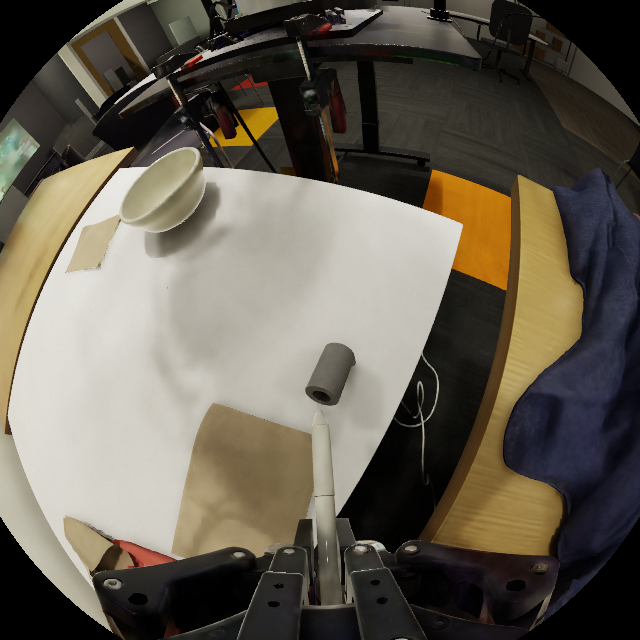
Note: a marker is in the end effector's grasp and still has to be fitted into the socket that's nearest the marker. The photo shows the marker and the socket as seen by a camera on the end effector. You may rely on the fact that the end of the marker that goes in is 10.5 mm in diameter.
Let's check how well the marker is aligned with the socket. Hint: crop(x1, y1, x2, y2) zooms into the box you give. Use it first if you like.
crop(270, 380, 370, 480)
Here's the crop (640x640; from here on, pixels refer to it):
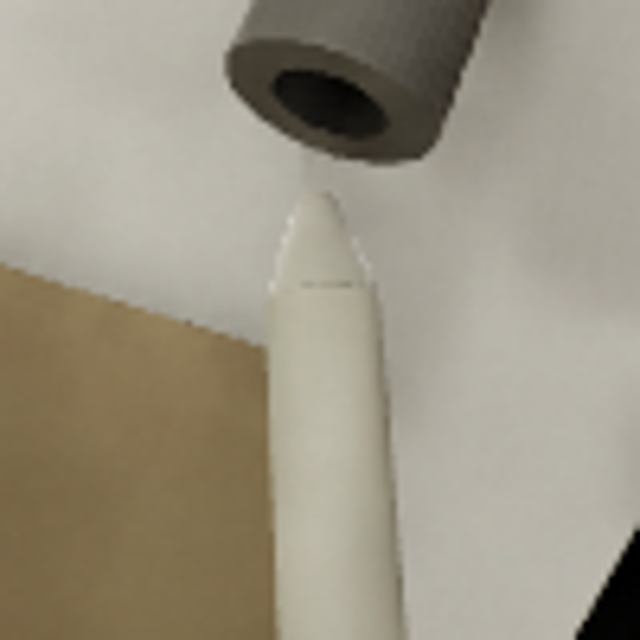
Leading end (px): (316, 197)
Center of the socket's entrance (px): (329, 104)
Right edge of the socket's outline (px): (387, 128)
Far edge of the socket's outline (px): (319, 129)
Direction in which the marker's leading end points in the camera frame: [-0.05, -0.71, 0.71]
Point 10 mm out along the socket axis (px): (292, 191)
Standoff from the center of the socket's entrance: 10 mm
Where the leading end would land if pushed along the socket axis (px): (351, 114)
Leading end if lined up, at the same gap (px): (293, 188)
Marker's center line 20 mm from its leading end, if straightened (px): (238, 382)
